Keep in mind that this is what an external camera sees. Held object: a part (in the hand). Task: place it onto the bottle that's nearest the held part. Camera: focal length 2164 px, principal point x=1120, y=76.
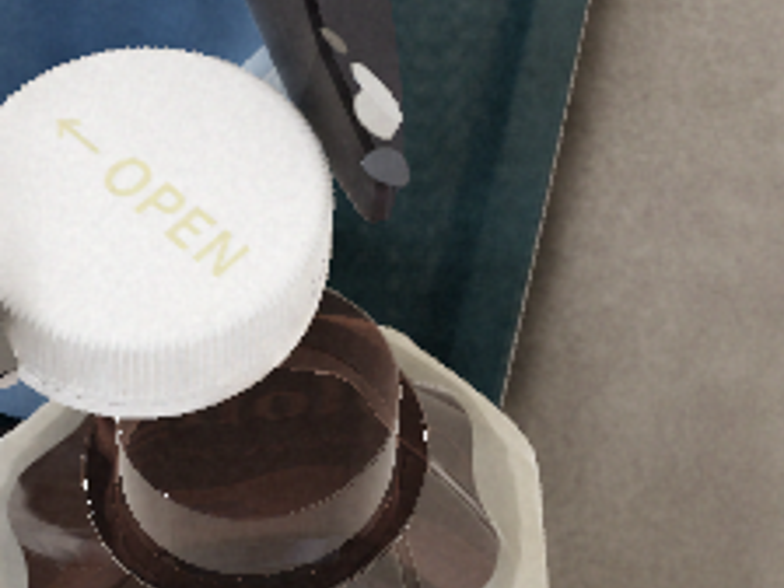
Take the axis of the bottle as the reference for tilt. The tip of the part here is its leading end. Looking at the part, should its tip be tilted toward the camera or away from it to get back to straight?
toward
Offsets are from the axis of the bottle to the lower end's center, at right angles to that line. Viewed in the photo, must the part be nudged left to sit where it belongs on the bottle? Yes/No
No
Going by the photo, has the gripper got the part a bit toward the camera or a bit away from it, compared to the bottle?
A bit away from the camera, 12.4 mm.
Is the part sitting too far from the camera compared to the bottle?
Yes
